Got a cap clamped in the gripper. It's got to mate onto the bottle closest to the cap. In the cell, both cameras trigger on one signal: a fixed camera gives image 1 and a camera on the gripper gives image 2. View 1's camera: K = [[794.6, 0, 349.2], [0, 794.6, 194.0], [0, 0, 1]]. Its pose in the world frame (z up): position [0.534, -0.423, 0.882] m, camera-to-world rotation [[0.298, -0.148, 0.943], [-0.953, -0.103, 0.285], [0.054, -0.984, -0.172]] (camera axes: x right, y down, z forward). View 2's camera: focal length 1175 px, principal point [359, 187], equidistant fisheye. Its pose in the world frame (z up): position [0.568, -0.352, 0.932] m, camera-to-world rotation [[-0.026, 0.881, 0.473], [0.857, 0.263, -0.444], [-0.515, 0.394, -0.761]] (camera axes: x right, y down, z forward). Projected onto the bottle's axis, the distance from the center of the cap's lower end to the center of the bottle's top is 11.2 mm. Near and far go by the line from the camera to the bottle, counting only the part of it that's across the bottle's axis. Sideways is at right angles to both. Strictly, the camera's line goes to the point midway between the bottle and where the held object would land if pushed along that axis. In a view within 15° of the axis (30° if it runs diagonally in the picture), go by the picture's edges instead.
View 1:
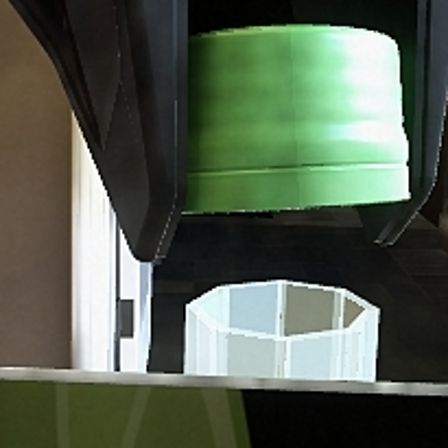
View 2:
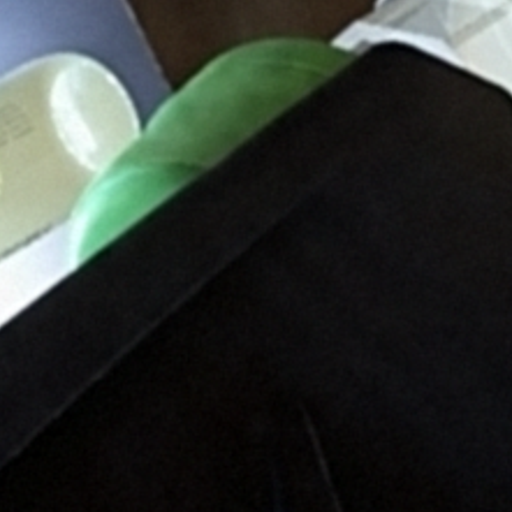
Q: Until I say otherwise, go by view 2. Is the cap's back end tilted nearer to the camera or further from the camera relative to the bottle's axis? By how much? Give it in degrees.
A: 1° nearer
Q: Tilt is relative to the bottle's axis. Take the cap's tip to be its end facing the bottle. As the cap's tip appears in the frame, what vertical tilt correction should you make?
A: Tip tilted down
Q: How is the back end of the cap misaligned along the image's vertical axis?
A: Tilted down
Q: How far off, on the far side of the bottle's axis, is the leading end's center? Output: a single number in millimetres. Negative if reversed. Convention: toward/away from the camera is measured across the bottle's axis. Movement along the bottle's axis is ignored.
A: -0.2
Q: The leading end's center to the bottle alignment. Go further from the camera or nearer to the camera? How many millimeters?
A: 0.2 mm further
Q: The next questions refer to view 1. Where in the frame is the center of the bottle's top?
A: [283, 307]
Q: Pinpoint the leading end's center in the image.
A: [287, 205]
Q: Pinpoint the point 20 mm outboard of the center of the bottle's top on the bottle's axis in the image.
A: [291, 121]
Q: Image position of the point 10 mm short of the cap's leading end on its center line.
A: [282, 110]
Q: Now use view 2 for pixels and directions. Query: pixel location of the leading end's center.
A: [323, 192]
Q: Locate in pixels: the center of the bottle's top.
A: [396, 140]
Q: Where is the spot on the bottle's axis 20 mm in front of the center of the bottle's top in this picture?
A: [254, 245]
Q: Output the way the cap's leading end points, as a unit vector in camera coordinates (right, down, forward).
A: [0.39, -0.53, 0.76]
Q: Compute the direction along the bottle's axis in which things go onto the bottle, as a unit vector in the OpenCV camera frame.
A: [0.52, -0.39, 0.76]
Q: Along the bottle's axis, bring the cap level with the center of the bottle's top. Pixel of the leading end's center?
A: [396, 138]
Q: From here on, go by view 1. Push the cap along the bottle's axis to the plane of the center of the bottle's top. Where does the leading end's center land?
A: [282, 307]
